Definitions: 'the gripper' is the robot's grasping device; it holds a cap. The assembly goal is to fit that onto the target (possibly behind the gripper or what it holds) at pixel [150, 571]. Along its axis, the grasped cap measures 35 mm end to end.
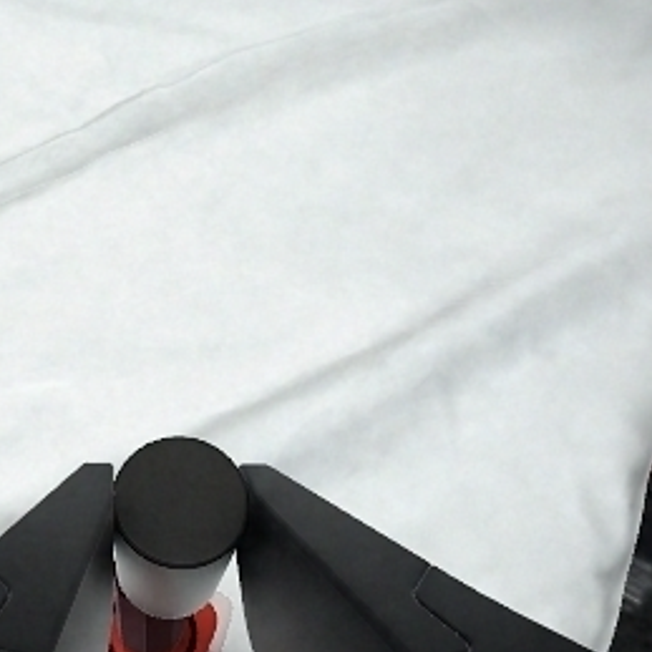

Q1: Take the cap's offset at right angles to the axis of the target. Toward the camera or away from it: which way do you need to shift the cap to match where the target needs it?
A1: Toward

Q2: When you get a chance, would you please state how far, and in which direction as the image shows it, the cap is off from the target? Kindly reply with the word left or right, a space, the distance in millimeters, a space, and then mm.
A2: right 2.9 mm

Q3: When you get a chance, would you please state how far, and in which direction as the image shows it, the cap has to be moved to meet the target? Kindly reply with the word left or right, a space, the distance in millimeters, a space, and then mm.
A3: left 2.9 mm

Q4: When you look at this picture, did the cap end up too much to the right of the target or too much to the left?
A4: right

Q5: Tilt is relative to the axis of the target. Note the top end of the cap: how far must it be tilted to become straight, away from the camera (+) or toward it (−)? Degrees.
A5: 8°

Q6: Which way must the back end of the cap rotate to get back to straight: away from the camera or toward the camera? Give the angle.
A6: Away from the camera, 8°
